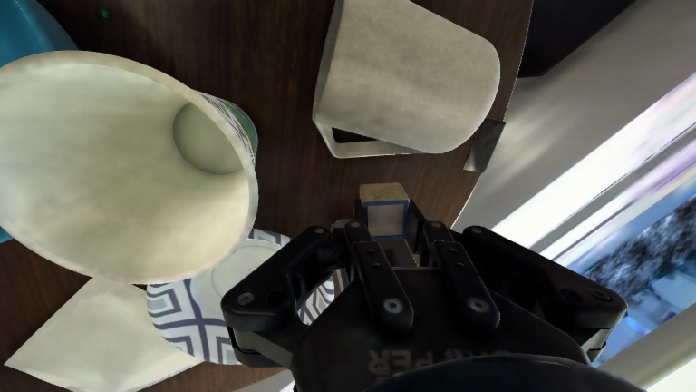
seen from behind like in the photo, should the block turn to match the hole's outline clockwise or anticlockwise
anticlockwise
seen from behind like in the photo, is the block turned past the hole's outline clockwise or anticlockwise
clockwise
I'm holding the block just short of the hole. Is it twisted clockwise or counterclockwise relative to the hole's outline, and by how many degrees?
Clockwise, 9 degrees.
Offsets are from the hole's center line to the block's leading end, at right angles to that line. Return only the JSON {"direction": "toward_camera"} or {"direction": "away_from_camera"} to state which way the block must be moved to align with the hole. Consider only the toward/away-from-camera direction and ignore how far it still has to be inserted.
{"direction": "toward_camera"}
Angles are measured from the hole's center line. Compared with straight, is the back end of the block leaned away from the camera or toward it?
Away from the camera
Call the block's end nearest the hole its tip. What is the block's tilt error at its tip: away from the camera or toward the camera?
The tip is off by 16° toward the camera.
